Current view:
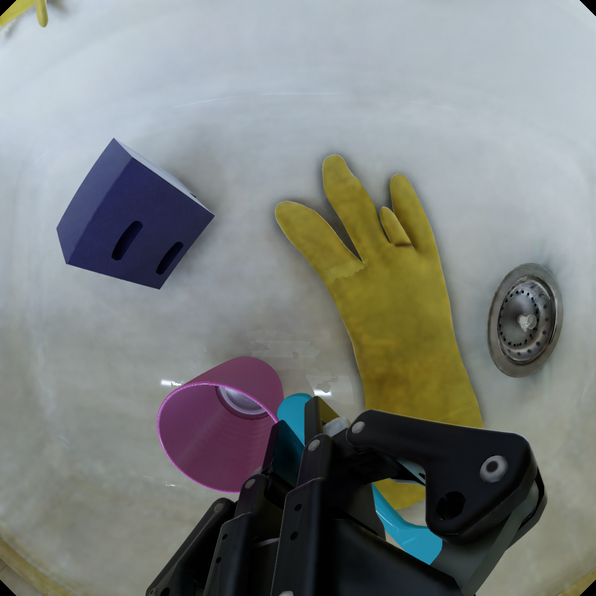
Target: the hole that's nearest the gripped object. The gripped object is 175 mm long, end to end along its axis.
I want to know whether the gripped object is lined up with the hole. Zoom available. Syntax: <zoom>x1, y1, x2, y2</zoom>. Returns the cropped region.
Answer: <zoom>40, 180, 350, 490</zoom>
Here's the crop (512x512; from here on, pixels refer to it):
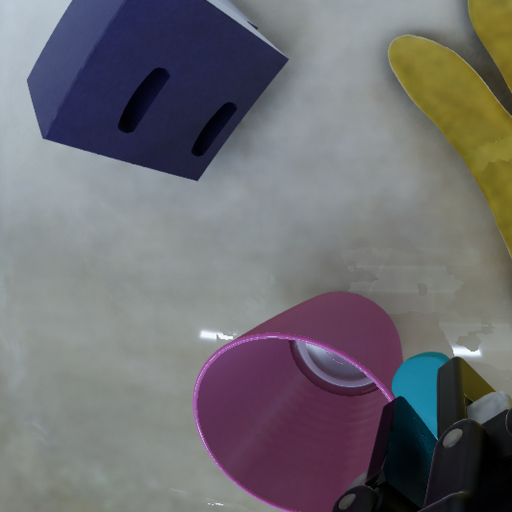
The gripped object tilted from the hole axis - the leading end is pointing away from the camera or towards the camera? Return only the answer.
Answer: towards
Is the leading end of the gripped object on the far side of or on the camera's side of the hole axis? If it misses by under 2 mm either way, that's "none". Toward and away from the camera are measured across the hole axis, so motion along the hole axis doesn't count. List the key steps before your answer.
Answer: Leading end at [406, 360], hole at [212, 129]
Gap along the axis ≈ 114.9 mm
Pushed straight in, it lands at [215, 140]
Its miss has a component of 10.2 px away from the camera
Scale that way ≈ 1.64 px/mm
Offset = 10.2 / 1.64 = 6.2 mm
=> far side
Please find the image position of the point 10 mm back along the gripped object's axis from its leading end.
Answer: [425, 385]
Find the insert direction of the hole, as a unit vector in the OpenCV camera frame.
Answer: [-0.70, -0.64, 0.33]
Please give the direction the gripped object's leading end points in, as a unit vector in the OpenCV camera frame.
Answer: [-0.60, -0.75, 0.27]
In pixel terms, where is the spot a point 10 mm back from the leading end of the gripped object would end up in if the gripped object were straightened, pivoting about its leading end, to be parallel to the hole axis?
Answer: [428, 382]
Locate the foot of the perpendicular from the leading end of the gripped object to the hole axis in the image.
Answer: [409, 353]
